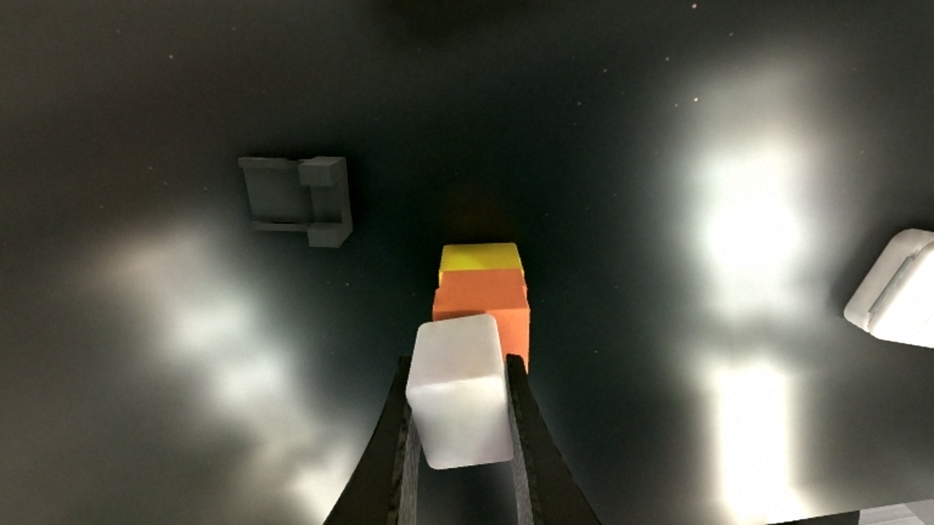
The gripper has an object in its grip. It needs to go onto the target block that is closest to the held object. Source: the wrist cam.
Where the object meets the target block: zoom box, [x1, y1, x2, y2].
[350, 260, 590, 500]
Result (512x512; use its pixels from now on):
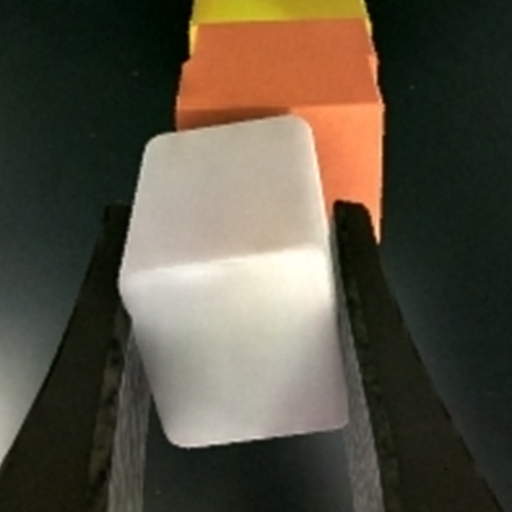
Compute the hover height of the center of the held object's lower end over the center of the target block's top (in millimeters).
2
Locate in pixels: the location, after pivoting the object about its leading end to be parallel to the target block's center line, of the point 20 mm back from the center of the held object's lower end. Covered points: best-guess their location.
(240, 294)
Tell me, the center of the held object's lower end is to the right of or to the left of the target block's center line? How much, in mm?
6 mm left
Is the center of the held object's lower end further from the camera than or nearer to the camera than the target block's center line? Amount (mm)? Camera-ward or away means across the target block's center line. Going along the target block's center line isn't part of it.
0 mm
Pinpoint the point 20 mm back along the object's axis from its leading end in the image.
(241, 294)
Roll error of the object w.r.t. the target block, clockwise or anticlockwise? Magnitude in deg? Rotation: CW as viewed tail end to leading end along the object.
8° anticlockwise
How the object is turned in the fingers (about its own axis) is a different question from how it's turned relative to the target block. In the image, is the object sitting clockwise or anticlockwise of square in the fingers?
anticlockwise
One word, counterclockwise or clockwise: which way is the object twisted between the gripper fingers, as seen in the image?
counterclockwise
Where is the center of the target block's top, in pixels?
(281, 196)
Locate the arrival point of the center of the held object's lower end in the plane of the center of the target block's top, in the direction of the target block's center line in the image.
(243, 195)
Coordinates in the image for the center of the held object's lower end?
(242, 204)
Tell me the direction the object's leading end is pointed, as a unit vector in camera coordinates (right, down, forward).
[0.00, -0.41, 0.91]
